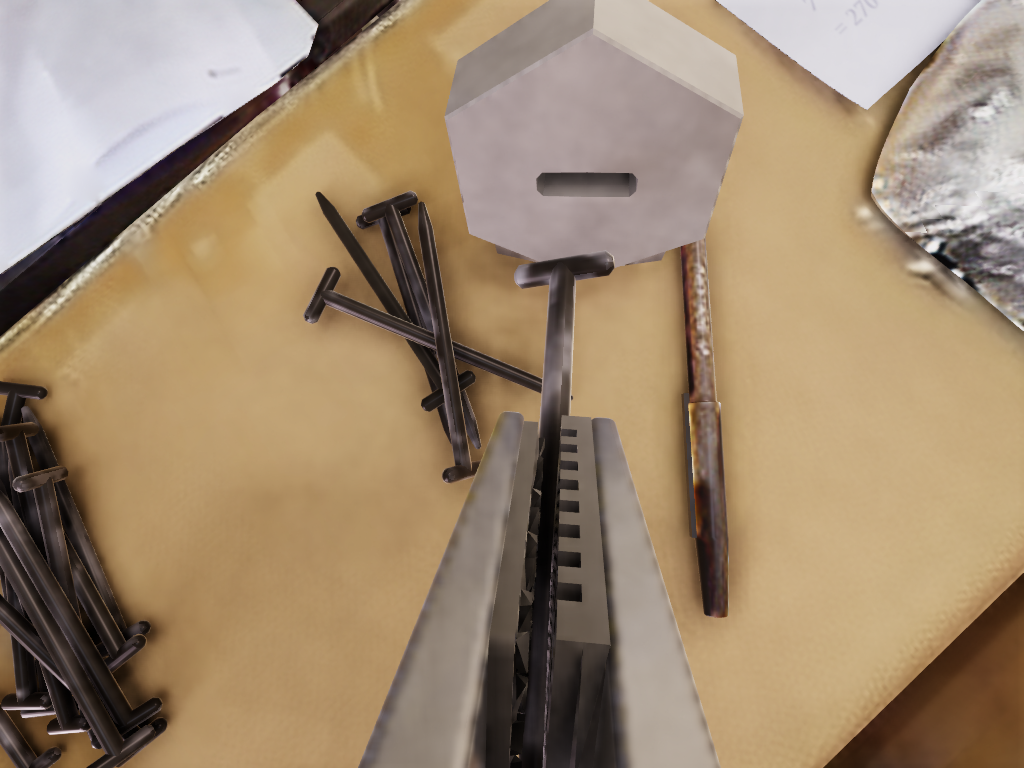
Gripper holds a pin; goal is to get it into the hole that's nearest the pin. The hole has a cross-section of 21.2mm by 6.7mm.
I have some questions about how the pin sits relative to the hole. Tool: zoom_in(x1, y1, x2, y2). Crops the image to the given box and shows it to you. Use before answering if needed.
zoom_in(350, 150, 850, 650)
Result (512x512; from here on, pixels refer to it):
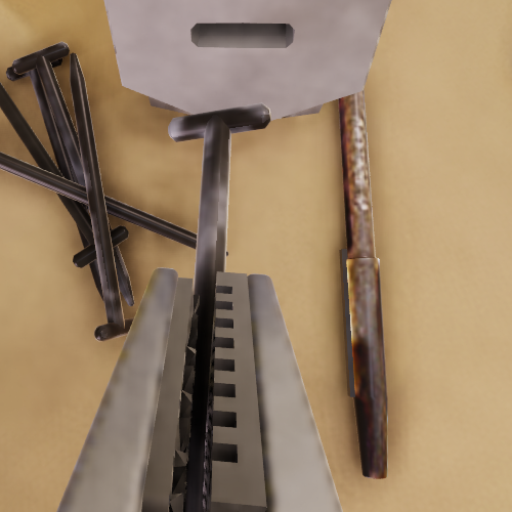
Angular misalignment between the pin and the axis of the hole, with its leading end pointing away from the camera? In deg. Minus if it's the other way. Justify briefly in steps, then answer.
If it were straight, the pin would be seen about 50° from end-on
It's seen about 50° from end-on
Its back end leans 50 - 50 = 0°
Answer: 0
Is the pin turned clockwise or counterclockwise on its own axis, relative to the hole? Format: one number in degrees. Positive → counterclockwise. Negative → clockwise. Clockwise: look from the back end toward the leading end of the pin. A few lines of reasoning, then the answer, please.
Across its leading end, its midline runs from (171, 121) to (270, 104)
Matched to the hole, that would run from (168, 112) to (270, 114)
So it's rolled about 16° counterclockwise
Answer: 16
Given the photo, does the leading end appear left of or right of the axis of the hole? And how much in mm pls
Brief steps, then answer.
Leading end at (218, 113), hole at (241, 35)
Gap along the axis ≈ 20.8 mm
Pushed straight in, it lands at (224, 35)
Its miss has a component of 17.1 px left
Scale that way ≈ 4.84 px/mm
Offset = 17.1 / 4.84 = 3.5 mm
Answer: Left, 3.5 mm
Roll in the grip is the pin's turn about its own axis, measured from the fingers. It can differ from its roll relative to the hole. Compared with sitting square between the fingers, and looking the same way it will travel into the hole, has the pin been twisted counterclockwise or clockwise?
counterclockwise
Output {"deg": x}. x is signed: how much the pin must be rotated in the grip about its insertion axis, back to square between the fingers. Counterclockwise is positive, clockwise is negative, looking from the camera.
{"deg": -19}
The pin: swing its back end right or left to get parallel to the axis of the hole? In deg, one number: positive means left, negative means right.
1
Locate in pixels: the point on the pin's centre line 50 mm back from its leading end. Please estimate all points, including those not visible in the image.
(204, 372)
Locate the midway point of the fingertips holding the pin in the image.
(206, 347)
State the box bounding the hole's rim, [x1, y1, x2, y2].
[190, 22, 294, 48]
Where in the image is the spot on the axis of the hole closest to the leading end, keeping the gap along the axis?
(237, 114)
